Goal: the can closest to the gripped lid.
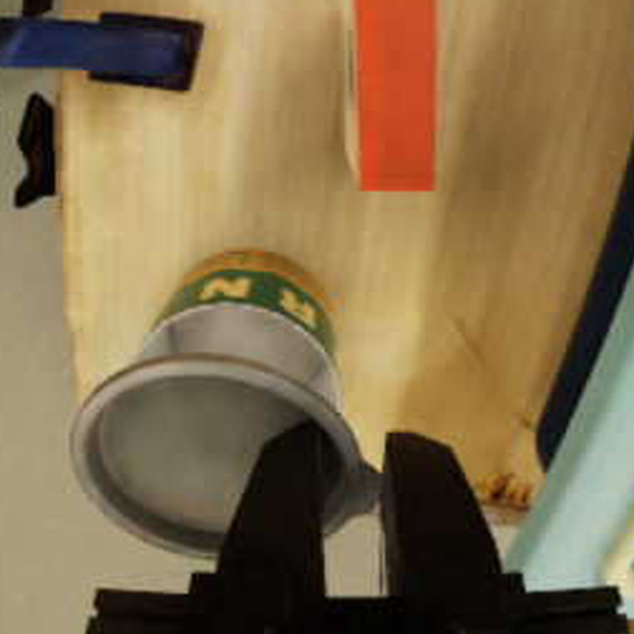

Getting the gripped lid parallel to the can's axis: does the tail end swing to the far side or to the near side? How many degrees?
8° to the near side
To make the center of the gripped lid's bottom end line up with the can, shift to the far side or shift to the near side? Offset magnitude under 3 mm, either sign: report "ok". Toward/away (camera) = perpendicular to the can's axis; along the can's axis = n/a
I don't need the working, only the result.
far side
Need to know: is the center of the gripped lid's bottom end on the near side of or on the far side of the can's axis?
near side
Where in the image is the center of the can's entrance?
(232, 402)
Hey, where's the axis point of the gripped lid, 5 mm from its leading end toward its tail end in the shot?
(215, 469)
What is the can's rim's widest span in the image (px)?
205
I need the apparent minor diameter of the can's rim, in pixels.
171
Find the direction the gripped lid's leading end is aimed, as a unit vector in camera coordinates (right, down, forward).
[0.03, -0.72, 0.69]
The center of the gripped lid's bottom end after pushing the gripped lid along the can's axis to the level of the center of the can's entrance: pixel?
(237, 372)
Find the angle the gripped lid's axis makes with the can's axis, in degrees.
8
